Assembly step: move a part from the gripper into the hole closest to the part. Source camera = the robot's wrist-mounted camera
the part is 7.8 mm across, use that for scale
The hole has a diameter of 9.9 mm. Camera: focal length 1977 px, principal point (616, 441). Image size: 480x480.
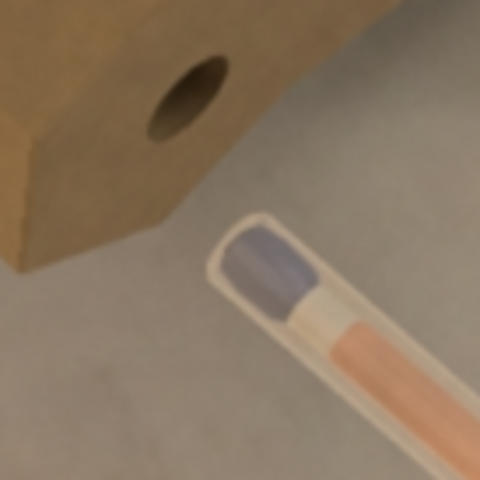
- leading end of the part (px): (232, 242)
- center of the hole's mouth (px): (188, 99)
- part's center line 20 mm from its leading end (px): (404, 390)
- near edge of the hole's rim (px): (174, 84)
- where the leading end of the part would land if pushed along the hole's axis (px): (141, 157)
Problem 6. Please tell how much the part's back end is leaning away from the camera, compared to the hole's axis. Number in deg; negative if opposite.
1
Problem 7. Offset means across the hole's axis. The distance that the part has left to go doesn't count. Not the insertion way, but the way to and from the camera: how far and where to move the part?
1.5 mm closer to the camera
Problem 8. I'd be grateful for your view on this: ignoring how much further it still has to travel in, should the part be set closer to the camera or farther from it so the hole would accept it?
closer
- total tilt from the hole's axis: 2 degrees
